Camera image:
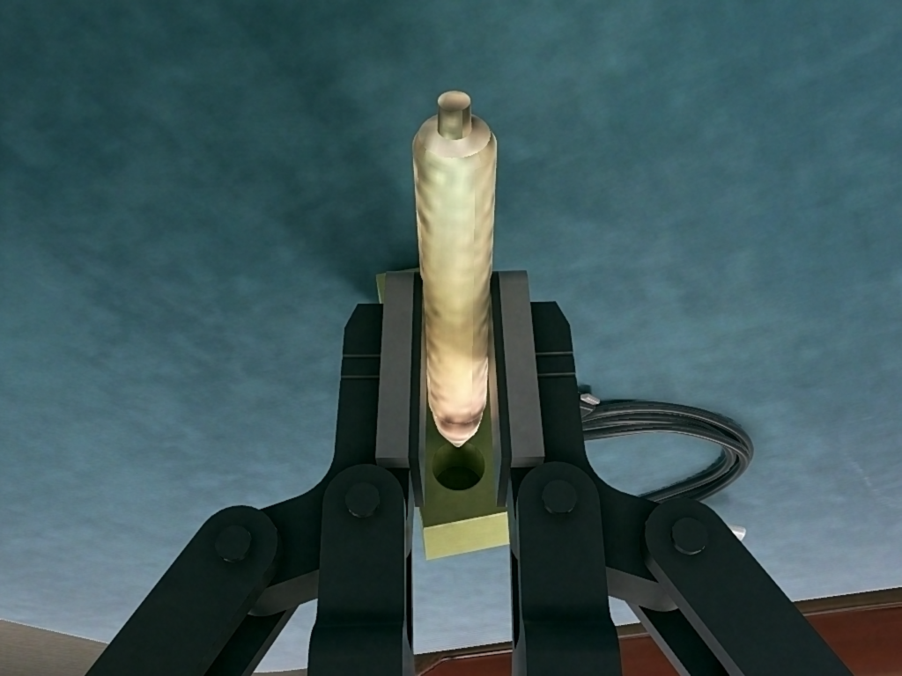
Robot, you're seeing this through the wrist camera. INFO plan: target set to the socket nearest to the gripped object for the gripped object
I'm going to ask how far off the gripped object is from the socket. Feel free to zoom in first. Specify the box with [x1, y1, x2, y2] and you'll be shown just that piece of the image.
[350, 340, 550, 540]
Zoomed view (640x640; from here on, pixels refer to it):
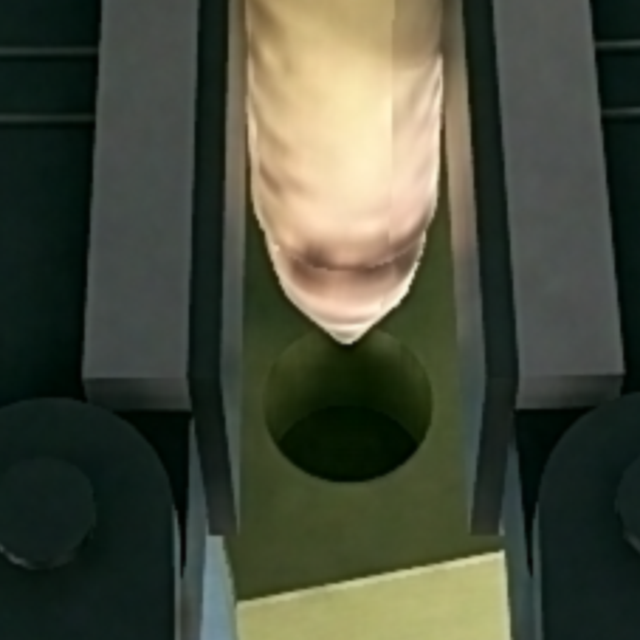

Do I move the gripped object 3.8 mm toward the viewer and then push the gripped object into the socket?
Not yet. Swing the gripped object's back end 5 deg toward the viewer, pivoting on its leading end. Then make that move, and guide it straight in.

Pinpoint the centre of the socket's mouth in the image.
(347, 402)

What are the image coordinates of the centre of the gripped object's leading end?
(346, 334)

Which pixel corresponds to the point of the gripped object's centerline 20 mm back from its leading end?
(344, 186)

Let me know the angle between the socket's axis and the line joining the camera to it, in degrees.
23

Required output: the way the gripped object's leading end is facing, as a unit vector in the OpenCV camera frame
[0.01, 0.60, 0.80]

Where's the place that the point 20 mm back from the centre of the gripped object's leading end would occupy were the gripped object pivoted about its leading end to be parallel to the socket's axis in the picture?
(347, 208)

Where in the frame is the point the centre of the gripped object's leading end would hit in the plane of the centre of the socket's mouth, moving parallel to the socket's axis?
(346, 355)
